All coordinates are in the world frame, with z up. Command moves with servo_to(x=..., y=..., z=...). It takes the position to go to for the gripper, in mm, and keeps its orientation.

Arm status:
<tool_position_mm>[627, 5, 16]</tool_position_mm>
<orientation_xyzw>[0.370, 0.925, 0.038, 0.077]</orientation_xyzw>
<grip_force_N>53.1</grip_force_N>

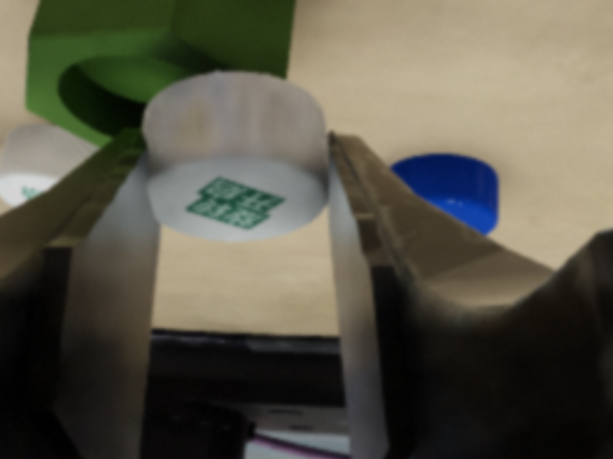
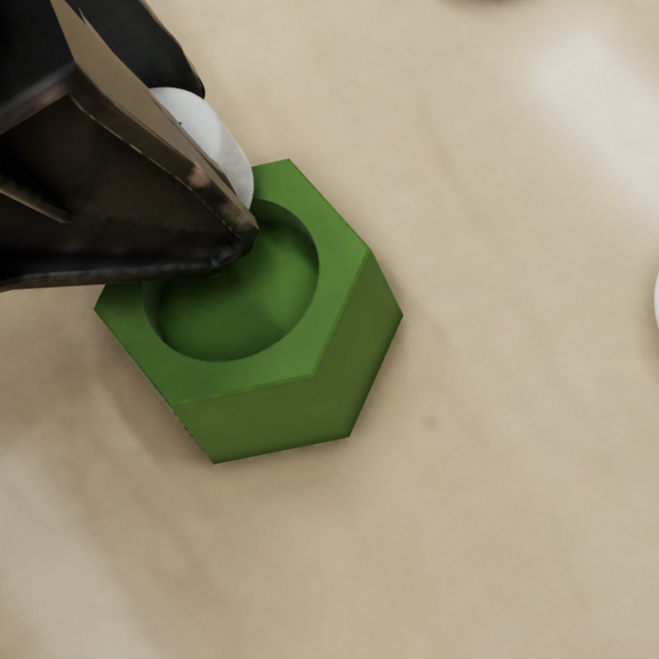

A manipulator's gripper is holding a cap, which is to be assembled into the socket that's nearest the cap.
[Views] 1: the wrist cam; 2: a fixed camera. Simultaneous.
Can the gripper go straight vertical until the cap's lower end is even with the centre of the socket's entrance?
servo_to(x=627, y=5, z=12)

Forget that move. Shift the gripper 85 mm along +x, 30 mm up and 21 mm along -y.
servo_to(x=712, y=-16, z=46)
